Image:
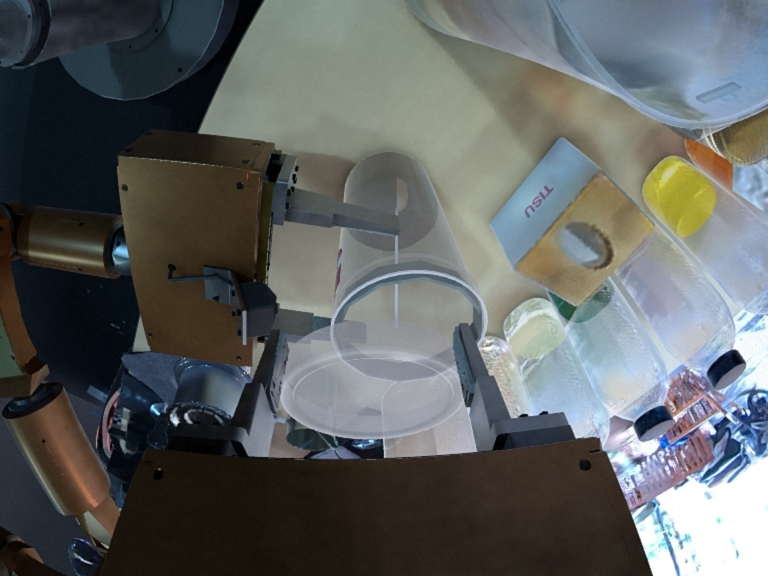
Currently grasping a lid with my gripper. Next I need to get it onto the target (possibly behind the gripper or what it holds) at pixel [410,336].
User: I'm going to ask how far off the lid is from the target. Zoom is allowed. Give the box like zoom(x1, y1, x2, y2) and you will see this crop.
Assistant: zoom(170, 170, 540, 540)
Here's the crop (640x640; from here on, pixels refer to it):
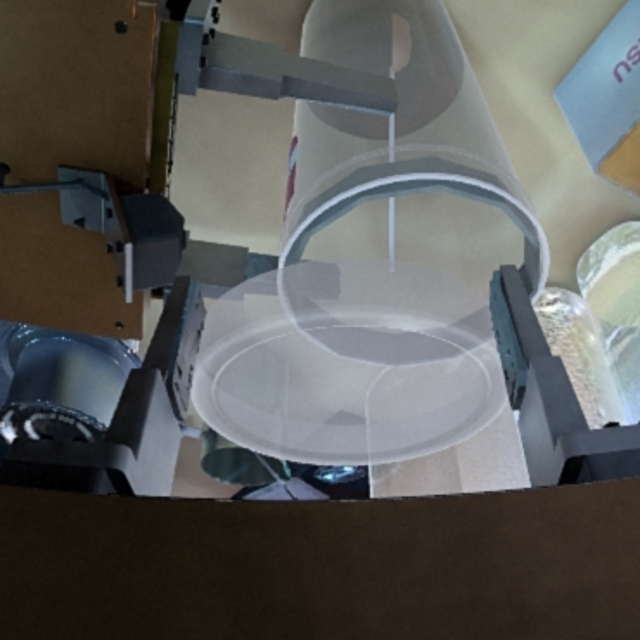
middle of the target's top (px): (415,287)
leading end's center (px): (350,357)
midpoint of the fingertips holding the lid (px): (346,295)
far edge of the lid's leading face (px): (363,424)
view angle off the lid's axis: 58 deg
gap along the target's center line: 28.5 mm
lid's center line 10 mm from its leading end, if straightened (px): (351,383)
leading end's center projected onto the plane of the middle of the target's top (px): (347,290)
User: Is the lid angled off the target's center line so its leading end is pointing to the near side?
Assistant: yes
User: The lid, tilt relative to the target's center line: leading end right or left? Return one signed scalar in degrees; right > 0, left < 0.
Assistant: +2
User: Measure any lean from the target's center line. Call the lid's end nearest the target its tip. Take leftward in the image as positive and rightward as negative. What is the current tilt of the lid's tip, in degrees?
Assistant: -2°
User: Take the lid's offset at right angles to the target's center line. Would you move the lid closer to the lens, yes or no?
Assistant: No
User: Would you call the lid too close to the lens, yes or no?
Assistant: Yes
